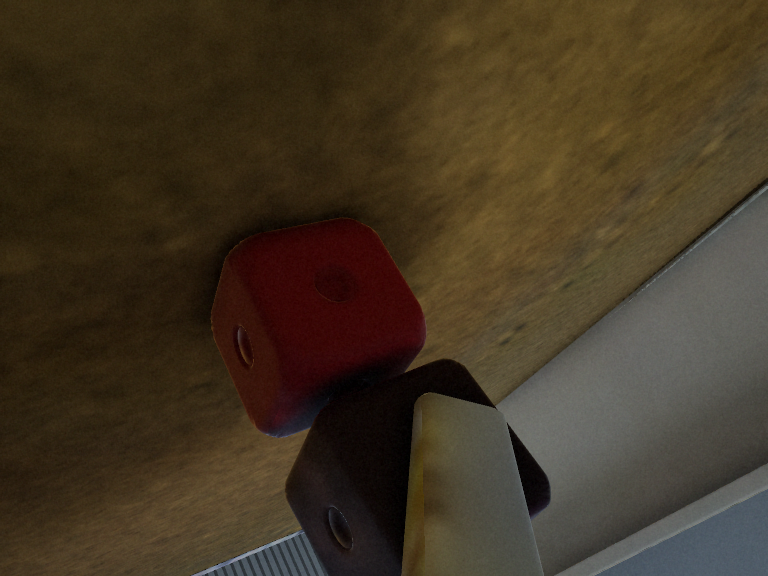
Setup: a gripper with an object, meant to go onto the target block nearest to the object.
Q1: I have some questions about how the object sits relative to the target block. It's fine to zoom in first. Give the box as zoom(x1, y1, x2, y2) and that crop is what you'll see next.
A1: zoom(150, 226, 500, 576)
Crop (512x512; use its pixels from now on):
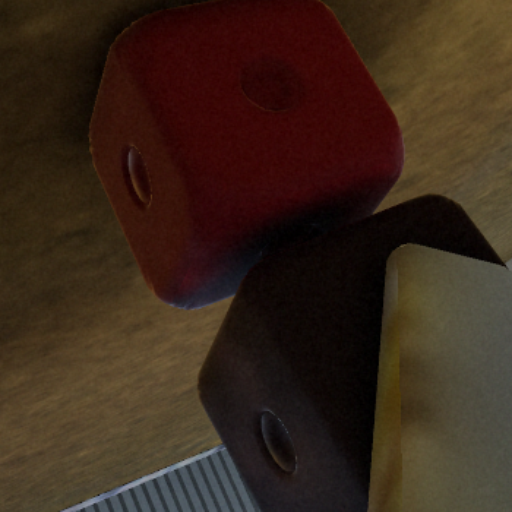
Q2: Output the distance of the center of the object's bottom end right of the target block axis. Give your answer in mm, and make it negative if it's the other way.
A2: 0
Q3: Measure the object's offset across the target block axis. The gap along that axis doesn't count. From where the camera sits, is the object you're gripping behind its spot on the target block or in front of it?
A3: Behind
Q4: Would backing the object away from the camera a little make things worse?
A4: Yes
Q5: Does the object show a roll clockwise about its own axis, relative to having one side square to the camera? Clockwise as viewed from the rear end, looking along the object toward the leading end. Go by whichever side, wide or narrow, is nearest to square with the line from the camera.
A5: yes
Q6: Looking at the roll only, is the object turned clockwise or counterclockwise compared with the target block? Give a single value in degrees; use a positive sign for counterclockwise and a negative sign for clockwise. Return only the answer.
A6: -1
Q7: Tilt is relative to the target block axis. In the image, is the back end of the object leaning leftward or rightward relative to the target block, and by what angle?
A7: Rightward, 5°
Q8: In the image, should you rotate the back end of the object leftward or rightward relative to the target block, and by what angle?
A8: Leftward, 5°
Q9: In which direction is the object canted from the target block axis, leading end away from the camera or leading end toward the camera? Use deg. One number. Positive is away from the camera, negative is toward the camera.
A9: 3
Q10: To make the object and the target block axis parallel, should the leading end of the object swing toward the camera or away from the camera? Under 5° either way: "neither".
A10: neither
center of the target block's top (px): [290, 243]
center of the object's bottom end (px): [314, 281]
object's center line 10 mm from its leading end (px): [350, 339]
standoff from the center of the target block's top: 5 mm
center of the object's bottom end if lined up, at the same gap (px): [304, 271]
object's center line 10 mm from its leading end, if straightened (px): [345, 343]
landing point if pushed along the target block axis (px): [300, 254]
